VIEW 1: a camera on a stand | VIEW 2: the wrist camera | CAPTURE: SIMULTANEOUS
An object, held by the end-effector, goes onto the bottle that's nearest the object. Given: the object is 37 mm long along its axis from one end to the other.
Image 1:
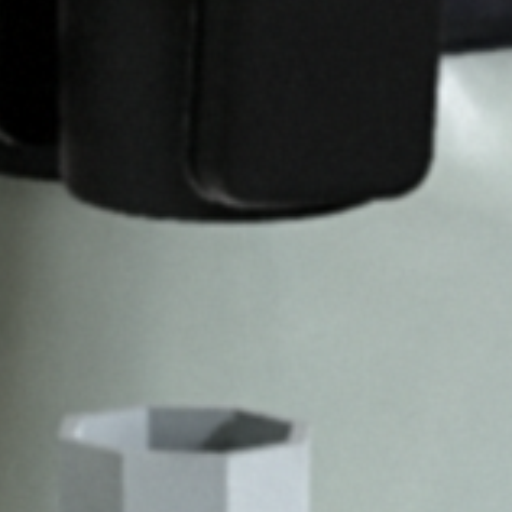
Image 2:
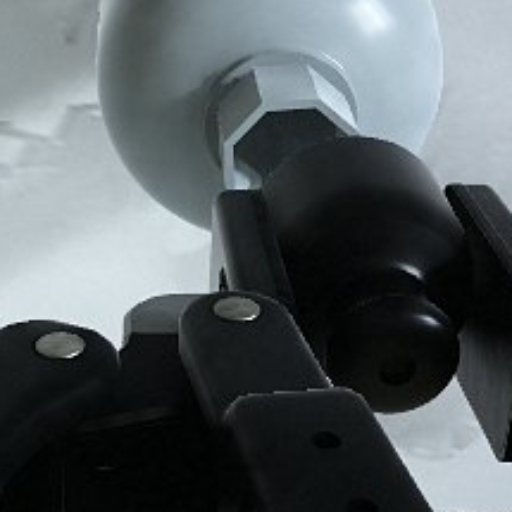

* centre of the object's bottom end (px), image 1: [225, 192]
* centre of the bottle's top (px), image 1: [184, 429]
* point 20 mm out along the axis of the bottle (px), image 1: [186, 197]
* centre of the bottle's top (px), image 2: [292, 163]
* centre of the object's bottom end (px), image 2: [343, 221]
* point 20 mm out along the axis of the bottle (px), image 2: [308, 220]
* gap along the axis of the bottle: 21.1 mm
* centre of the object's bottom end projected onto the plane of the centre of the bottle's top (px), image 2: [323, 160]
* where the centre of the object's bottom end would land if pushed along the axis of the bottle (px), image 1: [223, 439]
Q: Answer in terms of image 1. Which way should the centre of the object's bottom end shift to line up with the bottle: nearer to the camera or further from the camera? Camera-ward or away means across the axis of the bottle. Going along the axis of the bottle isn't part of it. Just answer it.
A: further
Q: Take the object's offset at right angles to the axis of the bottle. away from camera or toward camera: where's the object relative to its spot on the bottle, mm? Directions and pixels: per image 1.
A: toward camera, 3.6 mm
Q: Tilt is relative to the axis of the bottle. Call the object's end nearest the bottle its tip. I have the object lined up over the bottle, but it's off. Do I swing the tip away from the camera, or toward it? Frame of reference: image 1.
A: Toward the camera.
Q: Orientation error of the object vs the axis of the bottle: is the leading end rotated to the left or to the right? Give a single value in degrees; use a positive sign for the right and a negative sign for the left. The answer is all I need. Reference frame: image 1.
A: +1
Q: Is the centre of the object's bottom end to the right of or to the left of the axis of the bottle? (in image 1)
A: right
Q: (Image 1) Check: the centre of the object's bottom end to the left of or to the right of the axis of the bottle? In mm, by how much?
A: 3.3 mm right
